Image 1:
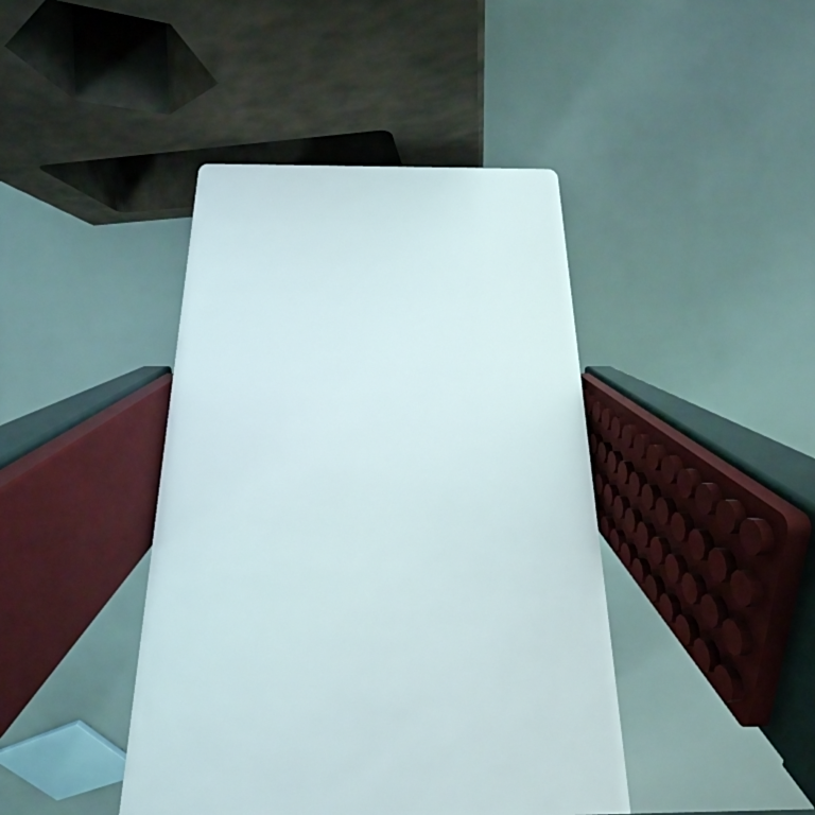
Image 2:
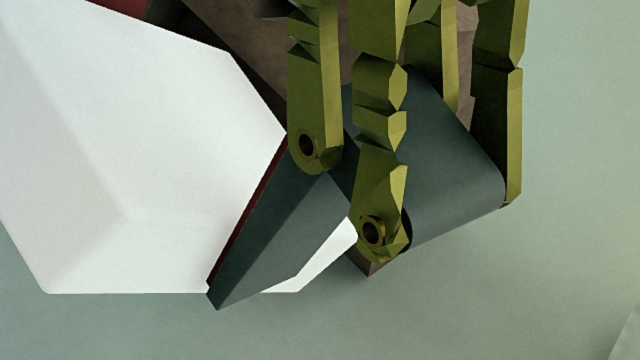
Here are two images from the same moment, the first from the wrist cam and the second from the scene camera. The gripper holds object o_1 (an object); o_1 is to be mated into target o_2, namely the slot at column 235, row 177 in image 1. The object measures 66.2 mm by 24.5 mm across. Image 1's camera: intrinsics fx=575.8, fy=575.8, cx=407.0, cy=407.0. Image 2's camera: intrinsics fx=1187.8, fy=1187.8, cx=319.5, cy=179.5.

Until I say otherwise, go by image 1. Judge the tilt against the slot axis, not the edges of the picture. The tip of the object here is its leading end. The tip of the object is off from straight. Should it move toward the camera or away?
toward
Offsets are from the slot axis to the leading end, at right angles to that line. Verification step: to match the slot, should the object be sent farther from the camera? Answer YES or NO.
YES
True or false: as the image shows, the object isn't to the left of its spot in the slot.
True
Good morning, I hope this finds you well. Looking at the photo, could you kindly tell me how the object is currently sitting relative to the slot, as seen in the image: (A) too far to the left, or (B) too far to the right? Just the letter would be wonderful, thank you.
B
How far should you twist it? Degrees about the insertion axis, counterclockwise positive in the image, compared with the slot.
+9.8
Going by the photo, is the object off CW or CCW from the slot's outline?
It's off 9.8° CW.
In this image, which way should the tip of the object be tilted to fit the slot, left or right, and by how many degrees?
Left, 4.2 degrees
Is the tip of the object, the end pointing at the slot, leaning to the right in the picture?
Yes
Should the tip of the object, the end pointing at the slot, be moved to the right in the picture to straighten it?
No
